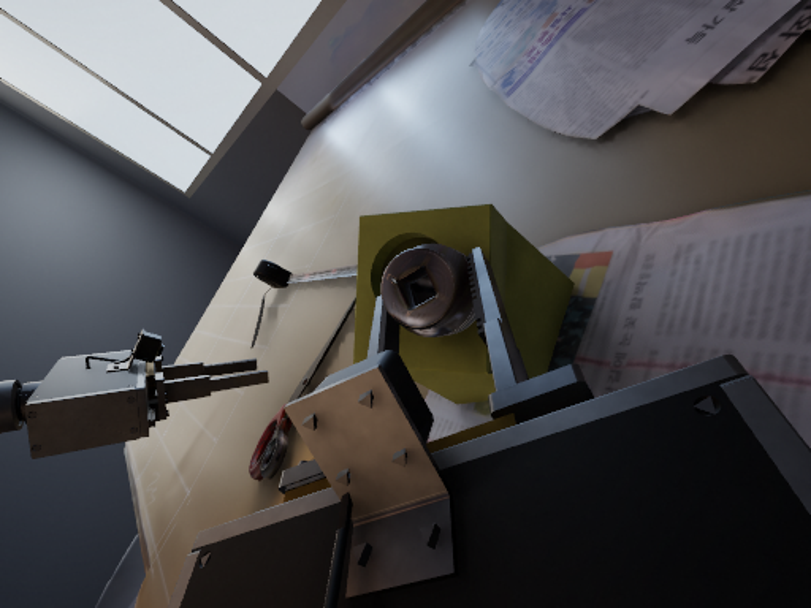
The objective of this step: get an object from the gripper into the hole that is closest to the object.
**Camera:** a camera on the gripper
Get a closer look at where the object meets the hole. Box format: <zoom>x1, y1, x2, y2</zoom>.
<zoom>290, 120, 590, 420</zoom>
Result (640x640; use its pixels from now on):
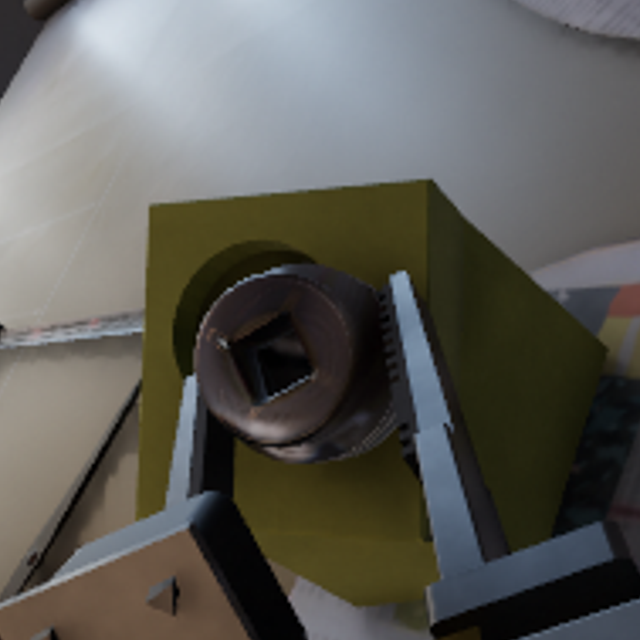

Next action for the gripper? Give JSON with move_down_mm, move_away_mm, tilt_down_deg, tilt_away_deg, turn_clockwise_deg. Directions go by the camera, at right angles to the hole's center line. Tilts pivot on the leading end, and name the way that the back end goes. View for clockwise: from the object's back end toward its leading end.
{"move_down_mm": -2.9, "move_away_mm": 22.6, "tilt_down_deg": -3, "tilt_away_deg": 3, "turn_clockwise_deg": 0}
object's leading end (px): (328, 368)
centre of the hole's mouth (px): (253, 330)
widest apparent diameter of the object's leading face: 184 px
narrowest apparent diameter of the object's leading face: 175 px
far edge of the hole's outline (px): (177, 305)
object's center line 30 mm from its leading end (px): (285, 361)
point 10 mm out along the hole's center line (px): (236, 324)
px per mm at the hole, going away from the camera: 3.7
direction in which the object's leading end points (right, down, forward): [0.37, 0.02, 0.93]
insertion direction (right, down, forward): [0.41, 0.08, 0.91]
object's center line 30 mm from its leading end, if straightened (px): (279, 352)
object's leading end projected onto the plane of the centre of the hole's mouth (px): (331, 369)
